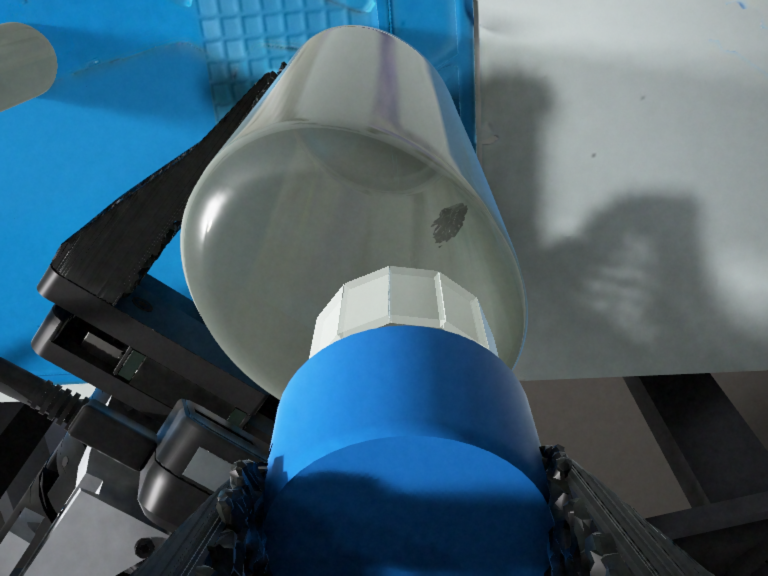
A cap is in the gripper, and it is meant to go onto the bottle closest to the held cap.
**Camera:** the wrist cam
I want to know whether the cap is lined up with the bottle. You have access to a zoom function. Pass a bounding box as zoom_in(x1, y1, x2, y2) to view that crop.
zoom_in(200, 176, 600, 576)
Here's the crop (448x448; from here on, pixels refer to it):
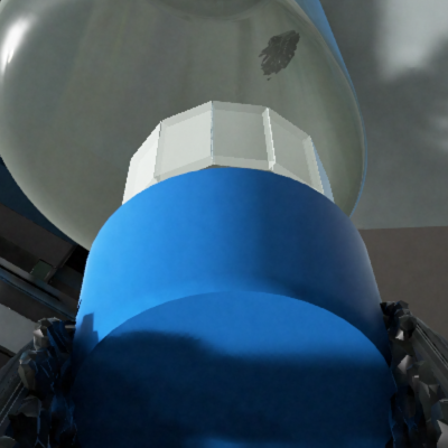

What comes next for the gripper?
Tilt the cap's tail end 3° towards the camera, pivoting on its leading end. Then push it straight on.

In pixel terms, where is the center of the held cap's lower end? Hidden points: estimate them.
[228, 289]

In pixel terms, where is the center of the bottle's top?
[228, 256]

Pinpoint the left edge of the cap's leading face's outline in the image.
[84, 293]

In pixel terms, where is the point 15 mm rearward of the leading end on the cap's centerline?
[231, 373]

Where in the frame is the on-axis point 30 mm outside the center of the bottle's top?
[233, 417]

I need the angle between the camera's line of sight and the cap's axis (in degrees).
40°

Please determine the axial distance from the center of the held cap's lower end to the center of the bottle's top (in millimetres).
7.3 mm

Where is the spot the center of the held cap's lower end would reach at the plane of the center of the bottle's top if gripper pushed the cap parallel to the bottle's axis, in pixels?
[227, 257]
